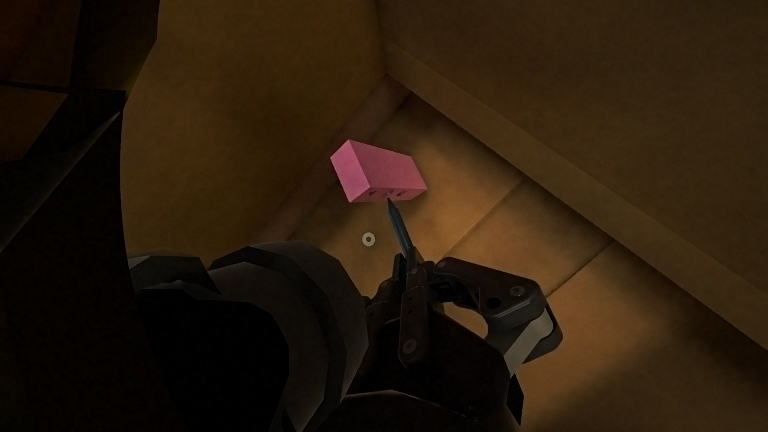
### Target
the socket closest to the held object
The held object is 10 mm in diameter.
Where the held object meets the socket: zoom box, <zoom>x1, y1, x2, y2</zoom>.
<zoom>340, 170, 440, 270</zoom>
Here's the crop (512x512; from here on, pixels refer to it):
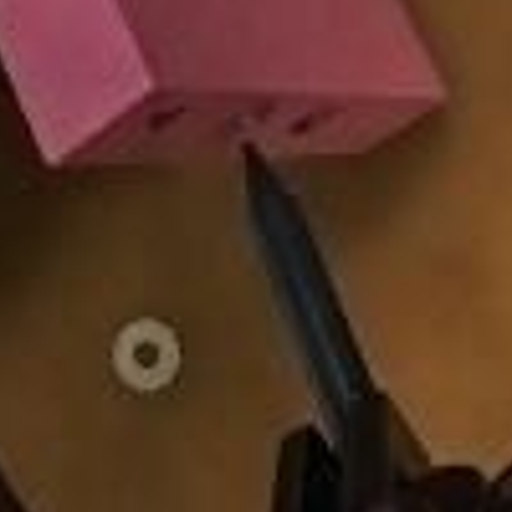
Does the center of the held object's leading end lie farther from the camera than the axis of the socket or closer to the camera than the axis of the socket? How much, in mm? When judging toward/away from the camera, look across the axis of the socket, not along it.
Hard to tell from this view: somewhere between 7 mm closer and 8 mm farther. I'd look again from closer, or from another side.
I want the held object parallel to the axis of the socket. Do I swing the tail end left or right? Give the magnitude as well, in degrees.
Right, 3°
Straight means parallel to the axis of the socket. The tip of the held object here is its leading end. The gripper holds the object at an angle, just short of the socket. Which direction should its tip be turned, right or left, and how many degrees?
Left, 3 degrees
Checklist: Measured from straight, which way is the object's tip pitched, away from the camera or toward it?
The tip is pitched 13° away from the camera.
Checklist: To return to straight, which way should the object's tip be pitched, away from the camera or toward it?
The tip should be pitched 13° toward the camera.
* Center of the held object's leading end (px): (246, 143)
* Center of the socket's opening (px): (245, 120)
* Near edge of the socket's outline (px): (241, 111)
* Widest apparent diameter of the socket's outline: 67 px
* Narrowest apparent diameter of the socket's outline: 19 px
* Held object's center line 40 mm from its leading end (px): (322, 336)
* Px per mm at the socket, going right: 5.3
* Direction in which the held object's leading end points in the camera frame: [-0.32, -0.85, 0.41]
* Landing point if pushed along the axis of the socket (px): (234, 118)
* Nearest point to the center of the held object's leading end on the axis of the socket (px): (257, 144)
